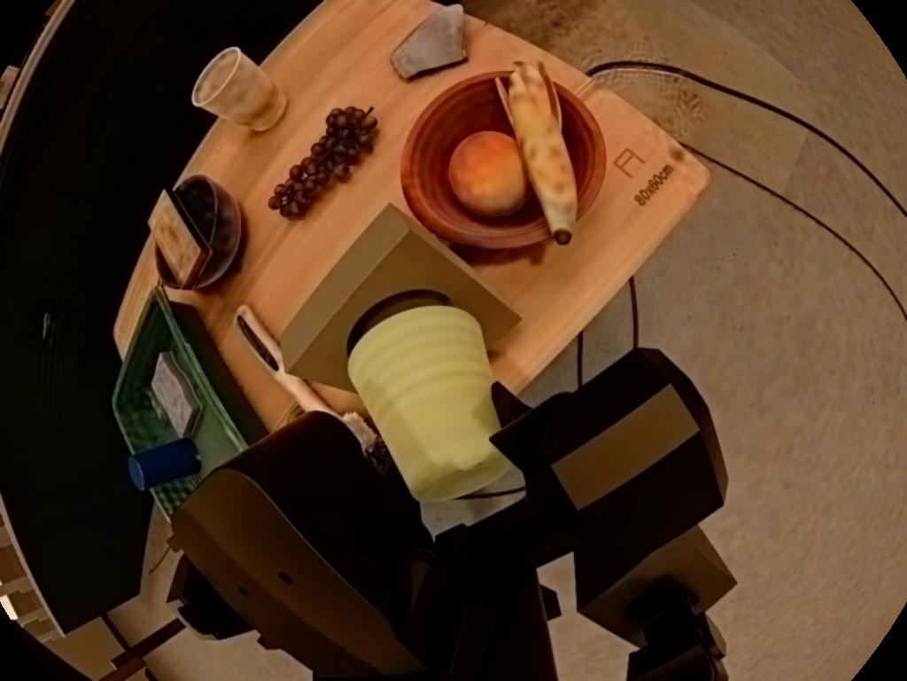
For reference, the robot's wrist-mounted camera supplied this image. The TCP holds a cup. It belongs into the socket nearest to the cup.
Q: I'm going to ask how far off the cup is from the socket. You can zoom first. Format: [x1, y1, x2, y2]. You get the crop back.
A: [240, 160, 590, 510]
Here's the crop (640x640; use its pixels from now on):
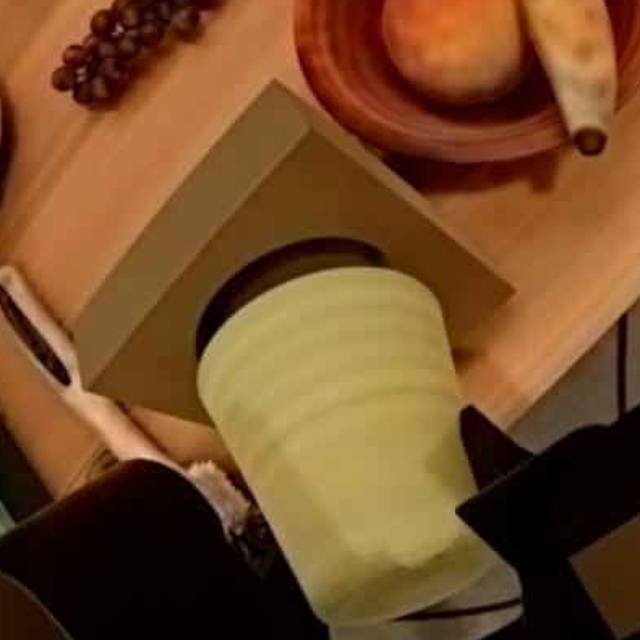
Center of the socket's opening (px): [302, 325]
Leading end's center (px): [323, 360]
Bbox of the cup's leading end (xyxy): [196, 265, 441, 434]
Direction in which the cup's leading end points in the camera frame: [-0.35, -0.73, 0.58]
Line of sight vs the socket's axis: 50°
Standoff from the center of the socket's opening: 34 mm
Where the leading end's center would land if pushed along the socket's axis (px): [288, 289]
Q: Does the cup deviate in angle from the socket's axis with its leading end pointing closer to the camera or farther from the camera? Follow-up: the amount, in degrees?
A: Closer, 1°
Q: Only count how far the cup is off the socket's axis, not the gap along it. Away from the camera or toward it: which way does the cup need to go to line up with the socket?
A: away
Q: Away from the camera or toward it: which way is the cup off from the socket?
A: toward
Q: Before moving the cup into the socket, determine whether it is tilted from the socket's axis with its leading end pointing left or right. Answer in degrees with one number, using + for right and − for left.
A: 5
